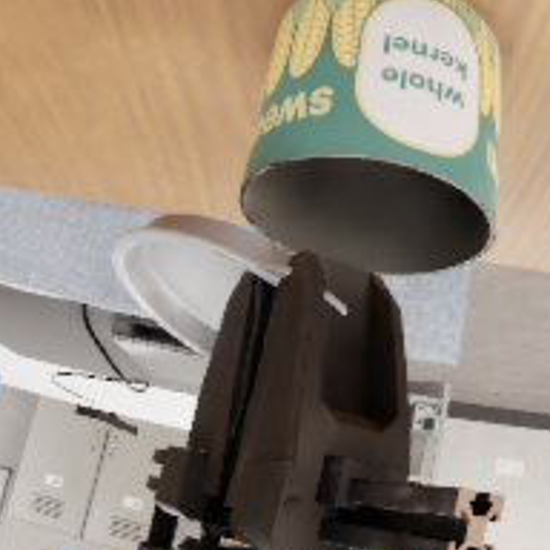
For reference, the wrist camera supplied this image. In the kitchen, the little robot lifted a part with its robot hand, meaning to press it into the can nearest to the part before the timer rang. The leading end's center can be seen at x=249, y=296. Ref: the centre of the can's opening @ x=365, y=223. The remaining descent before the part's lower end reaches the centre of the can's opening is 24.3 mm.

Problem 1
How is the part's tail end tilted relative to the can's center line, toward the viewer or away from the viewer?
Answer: toward

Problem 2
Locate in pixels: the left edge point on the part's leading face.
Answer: x=143, y=245

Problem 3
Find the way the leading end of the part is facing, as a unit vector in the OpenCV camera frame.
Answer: [0.47, -0.76, 0.46]

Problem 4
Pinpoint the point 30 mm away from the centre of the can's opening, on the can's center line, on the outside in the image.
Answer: x=347, y=338

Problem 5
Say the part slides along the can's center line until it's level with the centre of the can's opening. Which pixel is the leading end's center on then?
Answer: x=270, y=205

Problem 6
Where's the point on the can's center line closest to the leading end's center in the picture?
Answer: x=351, y=315
